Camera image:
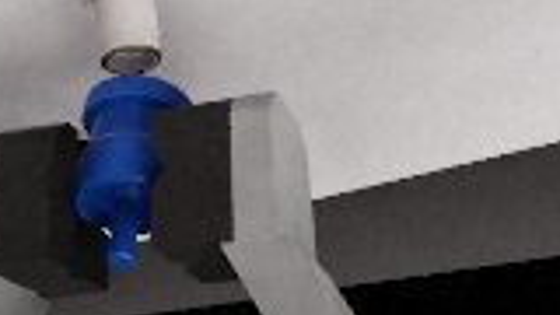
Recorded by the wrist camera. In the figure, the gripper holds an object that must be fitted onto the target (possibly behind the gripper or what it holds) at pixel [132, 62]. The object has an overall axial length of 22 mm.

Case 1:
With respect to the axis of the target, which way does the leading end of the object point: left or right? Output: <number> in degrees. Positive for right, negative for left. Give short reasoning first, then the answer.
Leading end at (140, 107)
20 mm back along its center line: (122, 245)
If it were straight, that would be at (159, 259)
The difference has a component of 34.9 px left
At about 8.44 px/mm, that's 34.9 / 8.44 = 4.1 mm
Its rear end leans asin(4.1 / 20) = 12° that way, so its leading end points right
Answer: 12

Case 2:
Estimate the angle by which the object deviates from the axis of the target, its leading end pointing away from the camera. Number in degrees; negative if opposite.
14

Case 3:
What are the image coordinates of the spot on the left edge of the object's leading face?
(85, 105)

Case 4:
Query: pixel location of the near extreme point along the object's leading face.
(138, 72)

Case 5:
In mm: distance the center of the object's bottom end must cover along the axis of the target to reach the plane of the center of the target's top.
6.5 mm

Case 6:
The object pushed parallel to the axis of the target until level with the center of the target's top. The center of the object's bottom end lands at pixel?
(134, 62)

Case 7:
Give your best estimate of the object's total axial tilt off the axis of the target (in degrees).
19°
